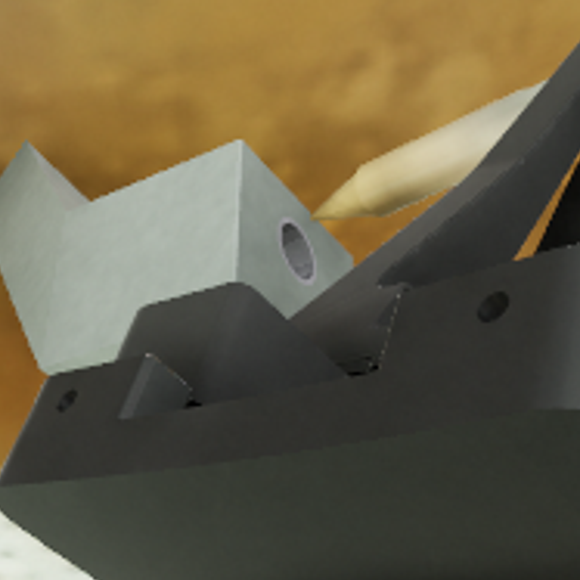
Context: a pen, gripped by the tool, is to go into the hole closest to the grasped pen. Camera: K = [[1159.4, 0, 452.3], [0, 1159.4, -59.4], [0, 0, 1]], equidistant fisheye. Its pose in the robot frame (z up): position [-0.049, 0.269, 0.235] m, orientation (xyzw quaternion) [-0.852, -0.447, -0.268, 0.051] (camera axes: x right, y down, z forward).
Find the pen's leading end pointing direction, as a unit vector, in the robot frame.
[0.11, -0.77, -0.62]
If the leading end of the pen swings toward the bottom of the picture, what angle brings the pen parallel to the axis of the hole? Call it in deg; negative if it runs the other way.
-2
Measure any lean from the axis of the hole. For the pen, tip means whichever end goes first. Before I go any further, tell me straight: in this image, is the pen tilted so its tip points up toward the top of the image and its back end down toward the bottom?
No
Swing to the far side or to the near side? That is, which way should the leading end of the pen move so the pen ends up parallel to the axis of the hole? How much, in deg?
Near side, 8°
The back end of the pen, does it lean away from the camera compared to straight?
No
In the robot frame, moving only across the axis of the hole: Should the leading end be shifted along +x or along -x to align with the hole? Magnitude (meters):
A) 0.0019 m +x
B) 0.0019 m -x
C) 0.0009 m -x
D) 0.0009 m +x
B
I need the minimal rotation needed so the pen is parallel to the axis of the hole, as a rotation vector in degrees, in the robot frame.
[-5, 4, -6]
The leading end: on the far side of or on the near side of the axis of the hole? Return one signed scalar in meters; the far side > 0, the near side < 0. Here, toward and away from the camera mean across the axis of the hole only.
0.0091
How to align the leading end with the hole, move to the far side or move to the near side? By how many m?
Near side, 0.0091 m
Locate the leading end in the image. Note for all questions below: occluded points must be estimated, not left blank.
(312, 218)
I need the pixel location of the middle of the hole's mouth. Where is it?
(297, 251)
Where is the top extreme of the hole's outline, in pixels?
(286, 222)
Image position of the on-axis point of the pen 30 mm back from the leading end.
(455, 153)
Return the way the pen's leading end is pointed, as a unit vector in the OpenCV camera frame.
[-0.83, 0.46, 0.32]
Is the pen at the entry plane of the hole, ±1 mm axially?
Yes
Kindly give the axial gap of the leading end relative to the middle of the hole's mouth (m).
0.0008 m
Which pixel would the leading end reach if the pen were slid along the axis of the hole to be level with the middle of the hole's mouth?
(308, 220)
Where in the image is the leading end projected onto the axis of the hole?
(301, 249)
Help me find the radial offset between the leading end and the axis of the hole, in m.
0.0101 m
